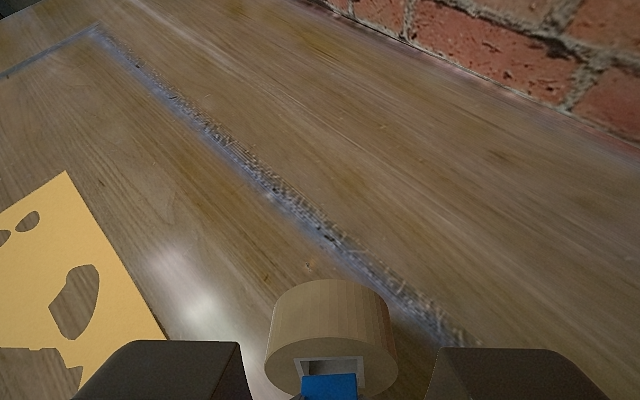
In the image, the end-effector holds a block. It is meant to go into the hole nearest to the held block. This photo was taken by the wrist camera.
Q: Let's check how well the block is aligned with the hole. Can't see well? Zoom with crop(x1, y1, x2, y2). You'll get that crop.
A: crop(290, 280, 410, 400)
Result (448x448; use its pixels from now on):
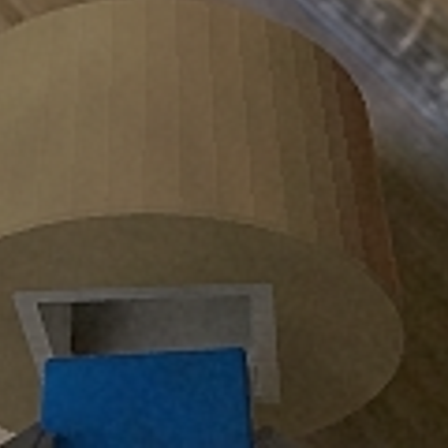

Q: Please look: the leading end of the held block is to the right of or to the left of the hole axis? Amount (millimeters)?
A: right, 0.3 mm

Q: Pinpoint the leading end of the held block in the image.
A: (155, 397)

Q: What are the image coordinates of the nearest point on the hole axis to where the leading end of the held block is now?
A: (153, 410)

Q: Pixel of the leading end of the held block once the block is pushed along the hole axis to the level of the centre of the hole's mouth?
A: (155, 338)

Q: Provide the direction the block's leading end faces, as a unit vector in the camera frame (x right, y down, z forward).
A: [0.01, -0.57, 0.82]

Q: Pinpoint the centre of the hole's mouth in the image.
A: (153, 350)

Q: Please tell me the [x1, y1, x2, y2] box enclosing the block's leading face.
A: [42, 344, 260, 445]

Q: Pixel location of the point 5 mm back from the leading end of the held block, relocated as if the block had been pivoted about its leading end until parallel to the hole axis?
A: (156, 441)

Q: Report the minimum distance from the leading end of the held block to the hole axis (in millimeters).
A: 3.6 mm
